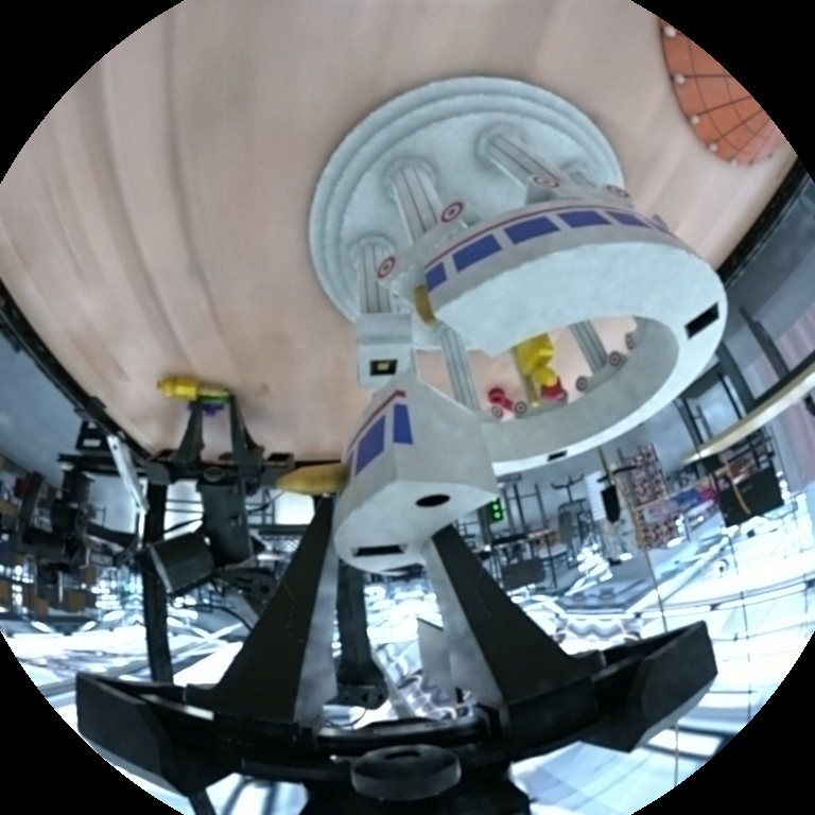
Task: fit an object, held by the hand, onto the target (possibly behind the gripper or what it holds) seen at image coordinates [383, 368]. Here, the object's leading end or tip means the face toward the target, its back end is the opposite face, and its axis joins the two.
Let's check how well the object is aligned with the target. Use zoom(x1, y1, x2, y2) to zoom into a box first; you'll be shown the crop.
zoom(260, 300, 560, 600)
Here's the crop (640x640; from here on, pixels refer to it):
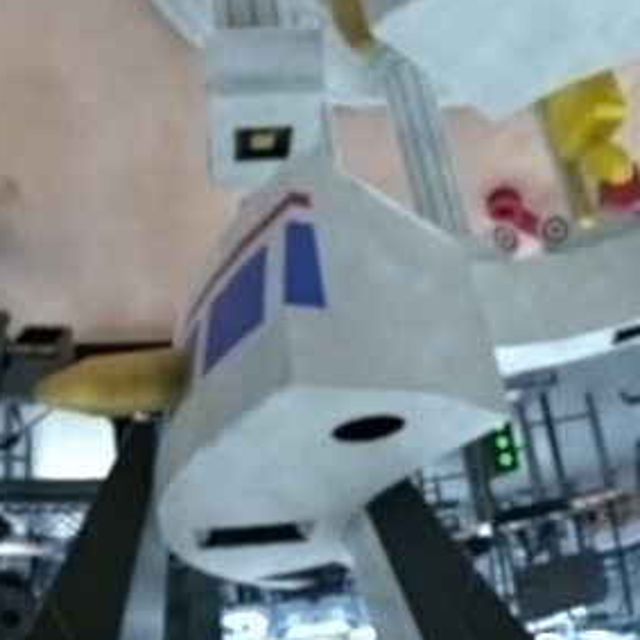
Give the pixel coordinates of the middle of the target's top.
[263, 144]
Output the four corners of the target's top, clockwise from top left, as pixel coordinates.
[204, 95], [326, 90], [311, 185], [210, 191]
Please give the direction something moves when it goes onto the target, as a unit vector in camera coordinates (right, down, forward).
[-0.13, -0.87, 0.48]
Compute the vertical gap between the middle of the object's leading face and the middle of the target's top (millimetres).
48.6
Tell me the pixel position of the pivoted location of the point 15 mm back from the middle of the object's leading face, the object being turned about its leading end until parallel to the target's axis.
[298, 462]
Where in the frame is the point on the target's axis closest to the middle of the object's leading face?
[288, 375]
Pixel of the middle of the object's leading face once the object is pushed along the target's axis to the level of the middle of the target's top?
[262, 150]
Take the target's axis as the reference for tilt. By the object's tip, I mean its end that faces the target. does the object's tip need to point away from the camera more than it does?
no
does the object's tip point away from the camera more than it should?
yes
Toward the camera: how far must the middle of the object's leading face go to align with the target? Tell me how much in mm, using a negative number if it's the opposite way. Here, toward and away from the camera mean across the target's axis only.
1.9
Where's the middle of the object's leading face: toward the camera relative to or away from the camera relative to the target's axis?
Away
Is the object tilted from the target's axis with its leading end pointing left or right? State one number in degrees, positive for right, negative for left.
0
